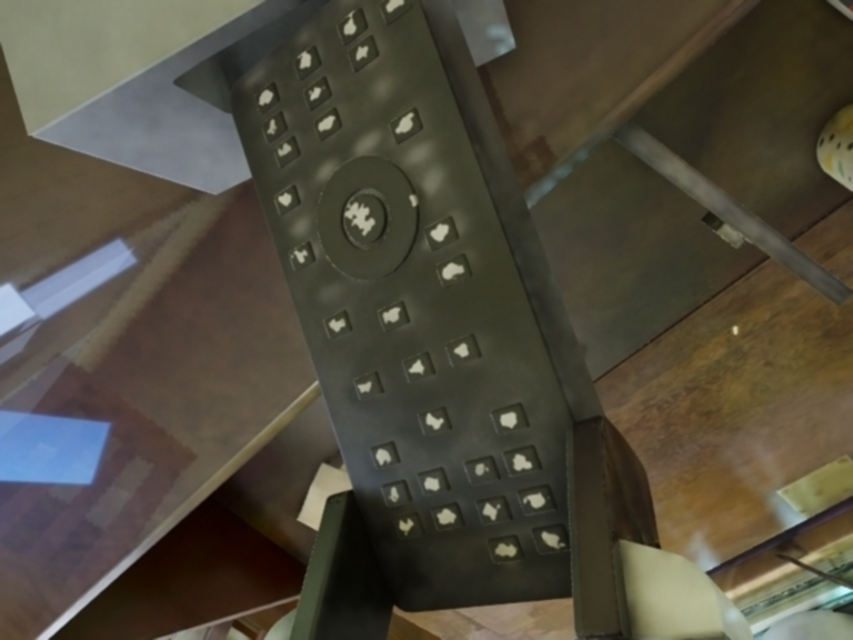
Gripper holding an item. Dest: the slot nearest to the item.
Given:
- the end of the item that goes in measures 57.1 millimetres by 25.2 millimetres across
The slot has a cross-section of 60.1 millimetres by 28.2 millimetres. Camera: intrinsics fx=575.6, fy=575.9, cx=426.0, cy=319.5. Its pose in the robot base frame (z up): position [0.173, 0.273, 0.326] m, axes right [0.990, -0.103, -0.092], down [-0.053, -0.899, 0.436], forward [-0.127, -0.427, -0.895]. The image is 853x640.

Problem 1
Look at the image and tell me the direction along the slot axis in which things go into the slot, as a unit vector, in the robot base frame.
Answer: [-0.29, 0.84, -0.46]
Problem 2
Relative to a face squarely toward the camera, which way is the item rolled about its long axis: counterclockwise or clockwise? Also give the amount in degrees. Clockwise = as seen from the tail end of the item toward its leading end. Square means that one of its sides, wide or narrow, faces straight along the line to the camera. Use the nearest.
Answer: Counterclockwise, 30°
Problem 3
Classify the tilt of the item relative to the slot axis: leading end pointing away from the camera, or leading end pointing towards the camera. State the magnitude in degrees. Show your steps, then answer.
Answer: If it were straight, the item would be seen about 58° from end-on
It's seen about 57° from end-on
Its tail end leans 58 - 57 = 1° towards the camera, so its leading end points away from the camera
Answer: Away, 1°
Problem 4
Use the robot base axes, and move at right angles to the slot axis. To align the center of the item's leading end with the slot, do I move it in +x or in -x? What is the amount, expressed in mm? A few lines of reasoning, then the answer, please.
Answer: Move right ≈ -7.7 mm, along [0.95, 0.19, -0.25]
Move away from the camera ≈ 2.9 mm, along [-0.13, -0.50, -0.85]
x: -7.7 × 0.95 + 2.9 × -0.13 = -7.7 mm
Answer: -x, 7.7 mm
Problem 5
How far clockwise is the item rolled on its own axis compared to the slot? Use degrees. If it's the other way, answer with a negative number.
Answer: -15
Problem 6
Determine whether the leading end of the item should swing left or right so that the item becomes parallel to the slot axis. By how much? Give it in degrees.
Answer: 0°
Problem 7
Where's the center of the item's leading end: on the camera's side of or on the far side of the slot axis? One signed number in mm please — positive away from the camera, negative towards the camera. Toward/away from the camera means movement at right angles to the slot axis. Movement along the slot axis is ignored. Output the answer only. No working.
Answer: -2.9
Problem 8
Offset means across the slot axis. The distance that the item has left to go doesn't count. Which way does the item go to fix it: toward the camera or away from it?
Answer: Away from the camera, 2.9 mm.
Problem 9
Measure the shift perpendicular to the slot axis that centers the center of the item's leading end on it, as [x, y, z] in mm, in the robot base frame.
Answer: [-7.7, -2.9, -0.6]
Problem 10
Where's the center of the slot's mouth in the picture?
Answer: [302, 48]
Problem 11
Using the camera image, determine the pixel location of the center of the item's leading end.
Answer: [332, 40]
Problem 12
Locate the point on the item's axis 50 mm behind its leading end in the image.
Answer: [398, 230]
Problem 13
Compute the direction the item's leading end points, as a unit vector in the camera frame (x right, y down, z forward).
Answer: [-0.33, -0.94, 0.10]
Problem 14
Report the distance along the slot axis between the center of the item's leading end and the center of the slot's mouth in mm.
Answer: 2.2 mm
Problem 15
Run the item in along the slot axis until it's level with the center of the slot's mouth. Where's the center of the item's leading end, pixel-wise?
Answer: [329, 32]
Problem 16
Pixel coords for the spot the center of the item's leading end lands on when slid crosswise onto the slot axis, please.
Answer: [305, 56]
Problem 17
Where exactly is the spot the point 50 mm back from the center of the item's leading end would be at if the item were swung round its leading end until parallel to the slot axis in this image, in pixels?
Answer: [399, 230]
